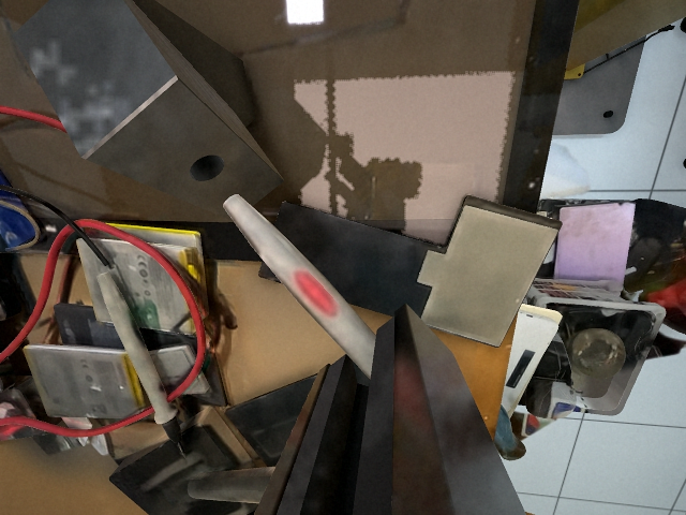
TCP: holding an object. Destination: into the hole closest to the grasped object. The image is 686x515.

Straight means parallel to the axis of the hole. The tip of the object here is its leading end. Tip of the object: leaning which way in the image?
Left

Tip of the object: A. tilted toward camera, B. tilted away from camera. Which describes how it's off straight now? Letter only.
A

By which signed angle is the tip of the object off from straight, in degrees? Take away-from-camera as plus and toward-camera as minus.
-9.7°

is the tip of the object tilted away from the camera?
no
